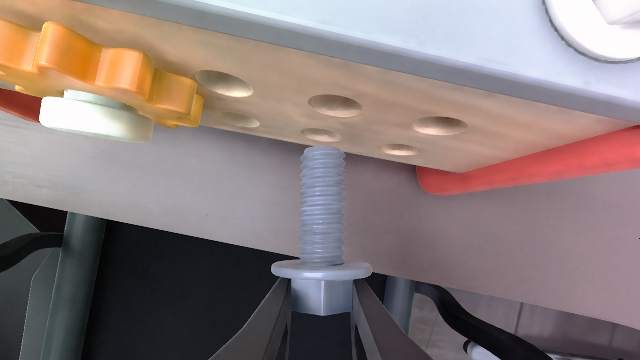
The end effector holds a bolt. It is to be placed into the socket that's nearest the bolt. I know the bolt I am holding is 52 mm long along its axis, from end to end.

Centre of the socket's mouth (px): (335, 106)
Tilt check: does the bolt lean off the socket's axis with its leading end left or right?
Left
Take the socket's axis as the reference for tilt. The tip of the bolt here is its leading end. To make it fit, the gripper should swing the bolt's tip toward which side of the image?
Right
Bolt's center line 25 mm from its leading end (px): (323, 222)
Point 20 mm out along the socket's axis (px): (325, 167)
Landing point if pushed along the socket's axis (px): (329, 118)
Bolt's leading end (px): (324, 150)
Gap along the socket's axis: 11.9 mm
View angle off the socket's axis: 68°
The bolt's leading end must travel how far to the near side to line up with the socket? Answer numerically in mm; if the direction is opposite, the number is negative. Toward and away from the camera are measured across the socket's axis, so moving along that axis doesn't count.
11.9
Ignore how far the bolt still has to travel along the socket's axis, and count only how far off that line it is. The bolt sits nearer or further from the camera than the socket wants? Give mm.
Further, 11.9 mm.
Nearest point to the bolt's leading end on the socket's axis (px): (329, 141)
